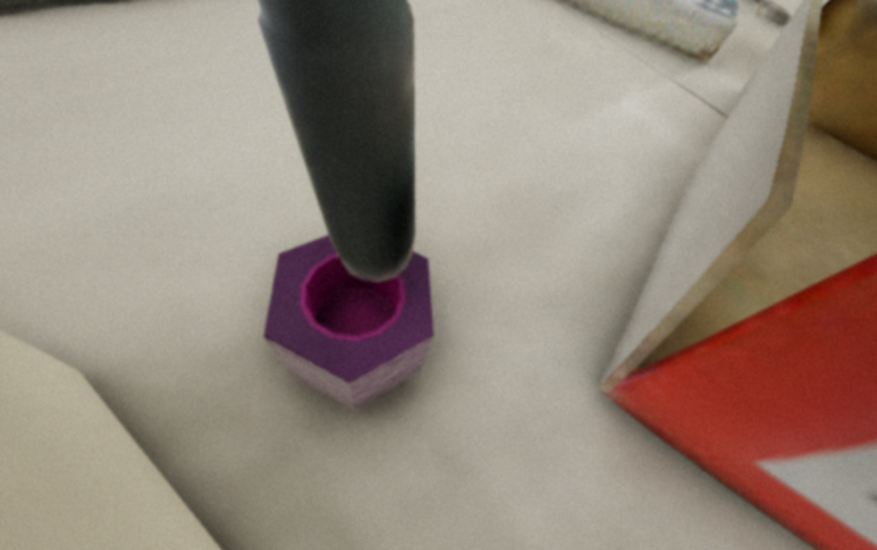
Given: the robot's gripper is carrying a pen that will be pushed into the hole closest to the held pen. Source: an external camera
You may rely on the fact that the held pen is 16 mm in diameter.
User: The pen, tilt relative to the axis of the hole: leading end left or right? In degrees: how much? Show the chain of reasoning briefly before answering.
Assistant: Leading end at (377, 255)
30 mm back along its center line: (355, 122)
If it were straight, that would be at (379, 126)
The difference has a component of 24.3 px left
At about 7.58 px/mm, that's 24.3 / 7.58 = 3.2 mm
Its rear end leans asin(3.2 / 30) = 6° that way, so its leading end points right
=> 6° right
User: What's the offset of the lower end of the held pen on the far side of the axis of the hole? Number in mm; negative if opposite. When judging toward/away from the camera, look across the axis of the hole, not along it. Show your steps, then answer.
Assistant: Leading end at (377, 255), hole at (354, 292)
Gap along the axis ≈ 12.0 mm
Pushed straight in, it lands at (376, 285)
Its miss has a component of 6.6 px away from the camera
Scale that way ≈ 3.73 px/mm
Offset = 6.6 / 3.73 = 1.8 mm
=> 1.8
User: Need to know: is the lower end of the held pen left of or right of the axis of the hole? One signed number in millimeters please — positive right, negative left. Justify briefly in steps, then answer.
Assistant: Leading end at (377, 255), hole at (354, 292)
Gap along the axis ≈ 12.0 mm
Pushed straight in, it lands at (376, 285)
Its miss has a component of 22.9 px right
Scale that way ≈ 4.39 px/mm
Offset = 22.9 / 4.39 = 5.2 mm
=> 5.2
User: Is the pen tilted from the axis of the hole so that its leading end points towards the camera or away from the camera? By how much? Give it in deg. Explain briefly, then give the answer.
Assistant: If it were straight, the pen would be seen about 35° from end-on
It's seen about 37° from end-on
Its rear end leans 37 - 35 = 2° away from the camera, so its leading end points towards the camera
=> 2° towards
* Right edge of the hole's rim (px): (400, 290)
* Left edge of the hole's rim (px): (304, 294)
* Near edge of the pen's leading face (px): (378, 285)
